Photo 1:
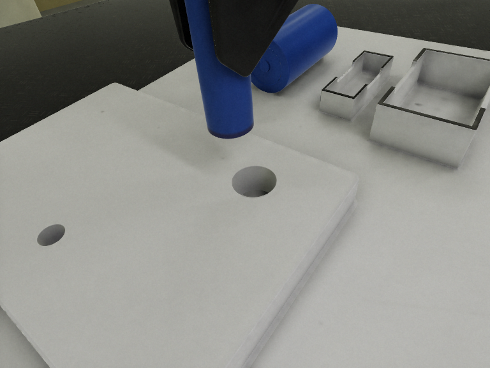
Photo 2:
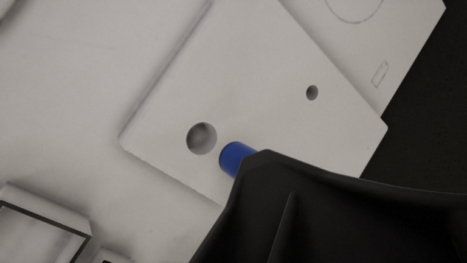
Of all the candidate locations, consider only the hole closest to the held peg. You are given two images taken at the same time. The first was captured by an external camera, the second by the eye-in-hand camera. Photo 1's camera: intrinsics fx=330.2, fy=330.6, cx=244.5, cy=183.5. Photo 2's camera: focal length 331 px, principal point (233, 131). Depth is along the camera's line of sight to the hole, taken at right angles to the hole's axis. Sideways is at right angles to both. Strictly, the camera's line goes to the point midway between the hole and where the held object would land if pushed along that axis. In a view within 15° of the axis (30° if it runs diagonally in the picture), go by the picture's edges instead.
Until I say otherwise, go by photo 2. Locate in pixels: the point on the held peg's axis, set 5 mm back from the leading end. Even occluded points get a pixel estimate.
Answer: (239, 161)
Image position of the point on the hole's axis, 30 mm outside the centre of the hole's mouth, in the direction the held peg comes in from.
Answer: (229, 154)
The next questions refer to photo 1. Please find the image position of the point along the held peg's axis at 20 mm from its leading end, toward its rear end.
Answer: (223, 69)
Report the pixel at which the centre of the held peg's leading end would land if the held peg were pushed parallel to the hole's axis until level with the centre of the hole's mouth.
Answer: (236, 172)
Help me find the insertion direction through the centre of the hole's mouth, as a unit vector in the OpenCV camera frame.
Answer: [0.08, 0.71, 0.70]
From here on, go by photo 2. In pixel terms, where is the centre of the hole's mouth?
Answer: (202, 138)
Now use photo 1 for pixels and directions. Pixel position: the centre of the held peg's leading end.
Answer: (230, 126)
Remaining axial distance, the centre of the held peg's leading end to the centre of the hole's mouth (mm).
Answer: 21.8 mm
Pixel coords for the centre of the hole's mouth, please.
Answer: (253, 180)
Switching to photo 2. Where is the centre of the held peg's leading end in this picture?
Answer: (233, 157)
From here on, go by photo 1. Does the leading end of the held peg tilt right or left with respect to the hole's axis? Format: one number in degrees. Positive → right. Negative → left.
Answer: 0
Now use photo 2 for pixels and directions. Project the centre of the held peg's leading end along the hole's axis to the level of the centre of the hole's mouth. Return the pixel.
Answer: (214, 146)
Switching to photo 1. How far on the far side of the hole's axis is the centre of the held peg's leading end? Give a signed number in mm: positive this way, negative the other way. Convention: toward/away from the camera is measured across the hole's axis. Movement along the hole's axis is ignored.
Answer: +5.3
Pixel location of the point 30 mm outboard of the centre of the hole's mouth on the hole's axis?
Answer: (248, 111)
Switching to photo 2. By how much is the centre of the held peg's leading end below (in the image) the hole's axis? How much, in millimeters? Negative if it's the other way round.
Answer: +0.5
